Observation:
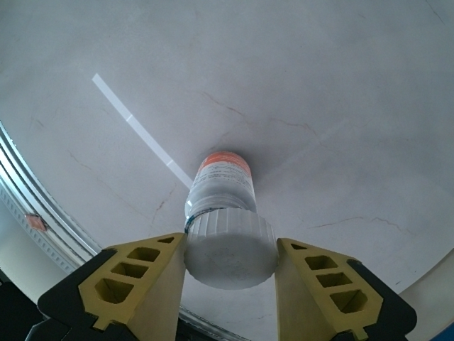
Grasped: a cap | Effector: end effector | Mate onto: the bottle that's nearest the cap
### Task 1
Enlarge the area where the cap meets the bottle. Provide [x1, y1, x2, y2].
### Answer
[130, 120, 310, 300]
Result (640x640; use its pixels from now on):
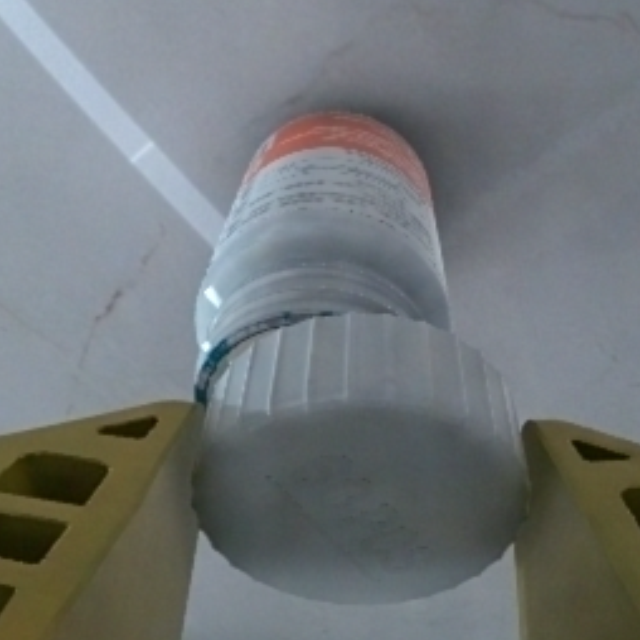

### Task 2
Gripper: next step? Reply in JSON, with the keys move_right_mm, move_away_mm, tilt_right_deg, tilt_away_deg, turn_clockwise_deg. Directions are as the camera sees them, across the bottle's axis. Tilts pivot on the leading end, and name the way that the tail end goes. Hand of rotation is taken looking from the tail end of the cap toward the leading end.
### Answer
{"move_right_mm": -6.9, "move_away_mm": 3.0, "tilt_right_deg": -1, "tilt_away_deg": -2, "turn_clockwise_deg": 0}

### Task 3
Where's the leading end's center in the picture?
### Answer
(361, 435)

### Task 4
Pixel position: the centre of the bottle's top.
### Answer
(313, 414)

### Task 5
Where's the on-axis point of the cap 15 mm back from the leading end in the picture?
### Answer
(360, 520)

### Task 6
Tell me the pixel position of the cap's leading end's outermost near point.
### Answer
(374, 310)

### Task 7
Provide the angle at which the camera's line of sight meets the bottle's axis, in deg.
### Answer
41°

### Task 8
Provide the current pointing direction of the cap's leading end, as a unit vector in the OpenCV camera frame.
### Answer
[0.03, -0.43, 0.90]

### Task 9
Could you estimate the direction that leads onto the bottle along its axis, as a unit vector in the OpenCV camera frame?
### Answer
[0.04, -0.39, 0.92]

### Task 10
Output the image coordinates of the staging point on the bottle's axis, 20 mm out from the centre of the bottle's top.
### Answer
(302, 517)

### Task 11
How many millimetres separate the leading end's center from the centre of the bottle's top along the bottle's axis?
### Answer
7 mm

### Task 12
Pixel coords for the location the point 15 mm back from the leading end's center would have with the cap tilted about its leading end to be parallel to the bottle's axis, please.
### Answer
(359, 517)

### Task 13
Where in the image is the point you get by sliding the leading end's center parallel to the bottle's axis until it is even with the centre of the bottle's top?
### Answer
(362, 402)

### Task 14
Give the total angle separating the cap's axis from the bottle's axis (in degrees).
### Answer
3°
